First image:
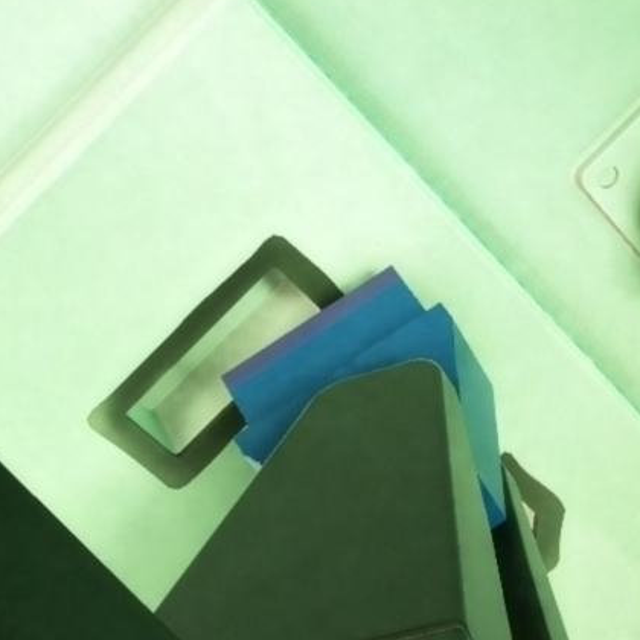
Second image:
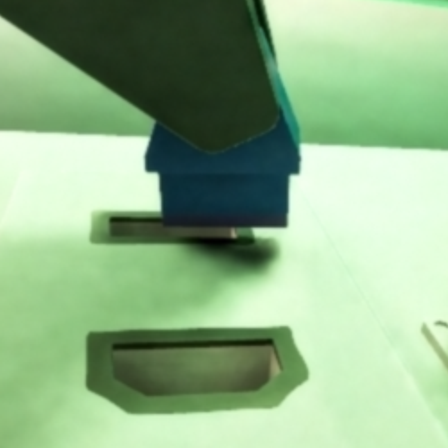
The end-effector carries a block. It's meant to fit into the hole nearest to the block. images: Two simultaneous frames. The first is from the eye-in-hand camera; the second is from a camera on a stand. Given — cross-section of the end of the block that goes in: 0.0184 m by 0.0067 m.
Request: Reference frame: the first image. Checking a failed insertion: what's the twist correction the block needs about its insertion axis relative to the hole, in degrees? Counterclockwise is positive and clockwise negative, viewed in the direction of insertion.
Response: 10.2°
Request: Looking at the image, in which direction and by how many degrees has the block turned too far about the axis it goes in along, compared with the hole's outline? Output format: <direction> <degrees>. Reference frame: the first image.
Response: clockwise 10.2
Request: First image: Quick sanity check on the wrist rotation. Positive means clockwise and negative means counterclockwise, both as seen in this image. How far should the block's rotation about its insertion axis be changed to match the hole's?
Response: -10.2°
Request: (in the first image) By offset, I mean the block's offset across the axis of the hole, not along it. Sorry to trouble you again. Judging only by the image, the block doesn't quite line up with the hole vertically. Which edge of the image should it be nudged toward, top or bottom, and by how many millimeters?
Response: Bottom, 2.3 mm
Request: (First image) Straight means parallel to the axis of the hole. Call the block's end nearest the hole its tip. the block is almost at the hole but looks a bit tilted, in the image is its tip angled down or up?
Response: its tip is angled up.
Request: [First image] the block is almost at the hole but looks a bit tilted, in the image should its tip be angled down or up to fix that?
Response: its tip should be angled down.
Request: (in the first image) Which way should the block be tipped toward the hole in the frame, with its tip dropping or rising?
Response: dropping
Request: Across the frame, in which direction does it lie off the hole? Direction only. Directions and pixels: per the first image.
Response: right
